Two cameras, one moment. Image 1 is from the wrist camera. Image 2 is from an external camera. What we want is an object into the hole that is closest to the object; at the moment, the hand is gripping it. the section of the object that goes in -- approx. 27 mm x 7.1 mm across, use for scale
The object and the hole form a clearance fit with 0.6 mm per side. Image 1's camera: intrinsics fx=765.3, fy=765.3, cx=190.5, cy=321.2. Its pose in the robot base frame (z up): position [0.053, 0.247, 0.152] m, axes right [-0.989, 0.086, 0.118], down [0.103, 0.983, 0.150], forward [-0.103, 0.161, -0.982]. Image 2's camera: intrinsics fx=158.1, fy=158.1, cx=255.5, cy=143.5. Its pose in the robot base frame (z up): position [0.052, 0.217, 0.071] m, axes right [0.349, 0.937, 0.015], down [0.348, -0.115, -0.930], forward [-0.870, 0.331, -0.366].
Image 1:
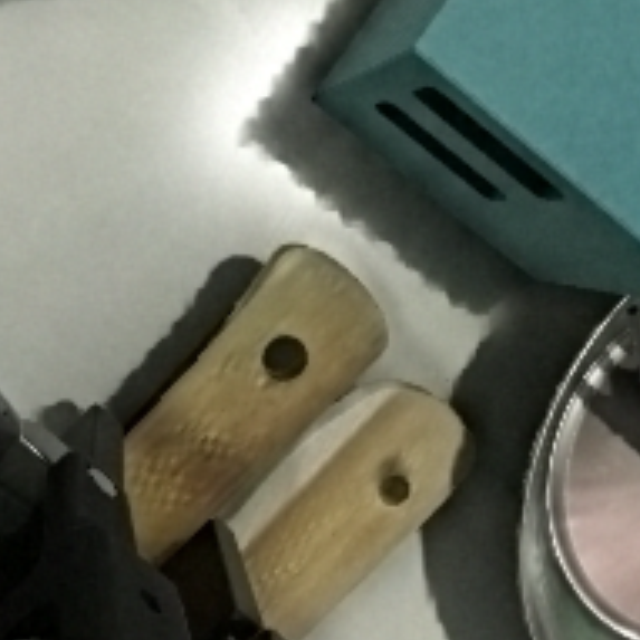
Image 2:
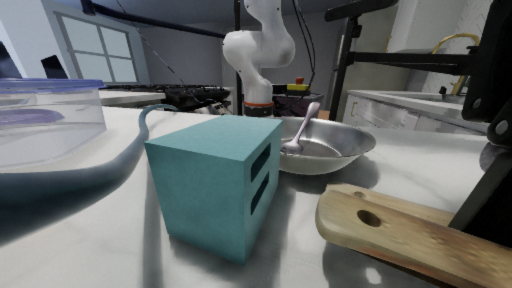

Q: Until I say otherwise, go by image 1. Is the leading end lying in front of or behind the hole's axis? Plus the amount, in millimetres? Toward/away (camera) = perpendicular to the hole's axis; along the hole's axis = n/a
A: behind, 2.7 mm
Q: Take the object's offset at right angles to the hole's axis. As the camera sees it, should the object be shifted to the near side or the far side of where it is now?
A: the near side
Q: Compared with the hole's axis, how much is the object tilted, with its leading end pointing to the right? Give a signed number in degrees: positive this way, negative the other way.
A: 8
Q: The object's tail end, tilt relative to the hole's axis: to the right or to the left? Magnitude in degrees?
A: left, 8°
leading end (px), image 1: (353, 276)
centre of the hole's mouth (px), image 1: (441, 152)
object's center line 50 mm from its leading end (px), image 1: (163, 471)
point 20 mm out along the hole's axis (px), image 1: (373, 246)
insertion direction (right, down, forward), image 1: [0.58, -0.81, -0.05]
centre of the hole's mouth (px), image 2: (261, 190)
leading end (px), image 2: (316, 206)
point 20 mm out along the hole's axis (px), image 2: (303, 200)
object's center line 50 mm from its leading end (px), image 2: (478, 268)
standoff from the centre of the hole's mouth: 26.0 mm
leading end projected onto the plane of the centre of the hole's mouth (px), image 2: (261, 192)
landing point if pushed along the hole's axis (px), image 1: (440, 157)
